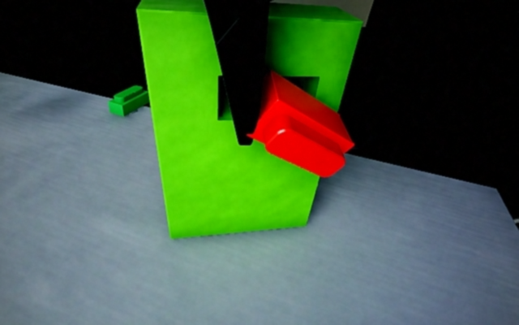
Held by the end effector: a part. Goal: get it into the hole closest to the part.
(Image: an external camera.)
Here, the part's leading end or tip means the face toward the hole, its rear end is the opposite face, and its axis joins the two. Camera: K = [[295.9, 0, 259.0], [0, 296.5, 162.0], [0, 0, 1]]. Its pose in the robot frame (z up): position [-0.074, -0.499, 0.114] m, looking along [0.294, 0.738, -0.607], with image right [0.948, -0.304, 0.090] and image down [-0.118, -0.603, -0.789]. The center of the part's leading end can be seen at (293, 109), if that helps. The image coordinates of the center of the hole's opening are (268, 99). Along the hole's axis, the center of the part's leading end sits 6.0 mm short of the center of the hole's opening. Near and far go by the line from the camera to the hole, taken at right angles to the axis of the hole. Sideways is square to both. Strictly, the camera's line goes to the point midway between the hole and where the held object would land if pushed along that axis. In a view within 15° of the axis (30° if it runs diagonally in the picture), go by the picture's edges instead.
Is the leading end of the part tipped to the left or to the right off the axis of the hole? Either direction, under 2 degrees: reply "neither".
Right
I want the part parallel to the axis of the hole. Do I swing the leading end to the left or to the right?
Left
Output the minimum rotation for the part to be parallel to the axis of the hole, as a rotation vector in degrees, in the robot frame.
[-10, 1, 2]
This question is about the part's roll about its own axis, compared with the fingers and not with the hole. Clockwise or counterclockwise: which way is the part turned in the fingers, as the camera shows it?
clockwise
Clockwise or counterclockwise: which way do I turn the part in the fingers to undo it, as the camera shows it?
counterclockwise
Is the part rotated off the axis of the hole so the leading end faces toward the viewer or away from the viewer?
Toward
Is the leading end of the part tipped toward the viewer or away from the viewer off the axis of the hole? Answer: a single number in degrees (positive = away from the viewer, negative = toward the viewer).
-7
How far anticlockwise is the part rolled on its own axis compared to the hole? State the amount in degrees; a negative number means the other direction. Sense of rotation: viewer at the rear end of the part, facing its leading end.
-31
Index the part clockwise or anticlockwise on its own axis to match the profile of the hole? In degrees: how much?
31 degrees anticlockwise
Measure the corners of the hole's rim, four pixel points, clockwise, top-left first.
(217, 75), (320, 76), (310, 119), (217, 120)
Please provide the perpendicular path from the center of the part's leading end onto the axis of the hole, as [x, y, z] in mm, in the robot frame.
[-7.5, 0.9, 0.9]
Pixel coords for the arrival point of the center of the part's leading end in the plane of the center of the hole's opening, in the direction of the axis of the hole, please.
(288, 101)
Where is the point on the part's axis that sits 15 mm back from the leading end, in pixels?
(303, 140)
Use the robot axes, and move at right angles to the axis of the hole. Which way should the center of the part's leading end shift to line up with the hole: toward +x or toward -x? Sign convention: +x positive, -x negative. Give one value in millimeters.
-7.5
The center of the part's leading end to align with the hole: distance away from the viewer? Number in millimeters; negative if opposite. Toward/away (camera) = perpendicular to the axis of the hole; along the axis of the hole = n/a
-4.8
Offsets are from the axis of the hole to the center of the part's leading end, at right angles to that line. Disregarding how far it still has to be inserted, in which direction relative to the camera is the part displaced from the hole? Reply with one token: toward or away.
away
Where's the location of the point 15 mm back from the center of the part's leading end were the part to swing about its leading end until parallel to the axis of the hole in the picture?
(307, 133)
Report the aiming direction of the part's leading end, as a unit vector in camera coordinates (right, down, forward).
[-0.13, -0.74, 0.66]
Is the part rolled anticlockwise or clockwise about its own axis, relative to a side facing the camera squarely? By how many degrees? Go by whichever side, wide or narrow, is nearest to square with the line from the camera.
33 degrees anticlockwise
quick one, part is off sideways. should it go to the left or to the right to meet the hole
to the left
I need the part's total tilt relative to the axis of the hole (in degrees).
10
